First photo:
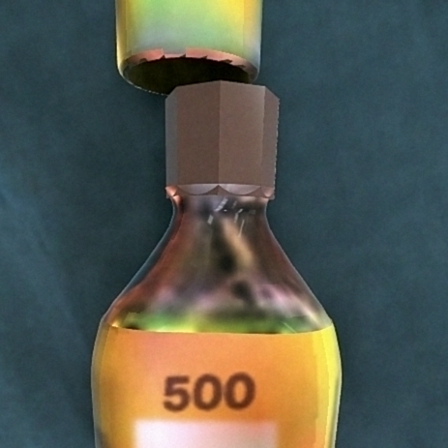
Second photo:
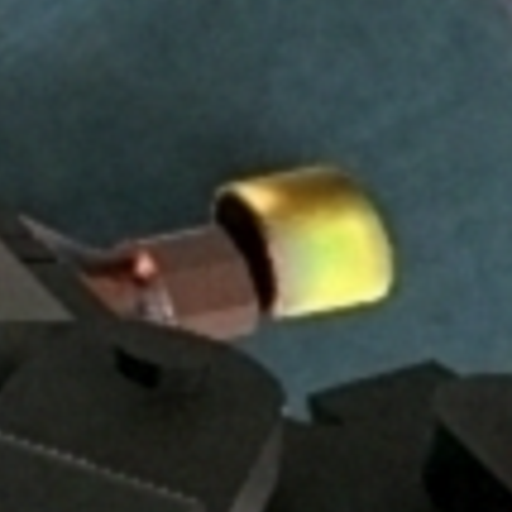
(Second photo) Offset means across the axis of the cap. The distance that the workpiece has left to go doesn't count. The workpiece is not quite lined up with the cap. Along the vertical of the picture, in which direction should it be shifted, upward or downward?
Upward

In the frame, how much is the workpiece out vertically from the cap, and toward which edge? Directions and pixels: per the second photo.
5.6 mm, toward the bottom edge

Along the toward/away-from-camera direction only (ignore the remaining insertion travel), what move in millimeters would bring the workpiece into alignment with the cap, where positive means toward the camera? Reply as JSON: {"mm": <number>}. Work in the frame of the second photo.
{"mm": 6.0}
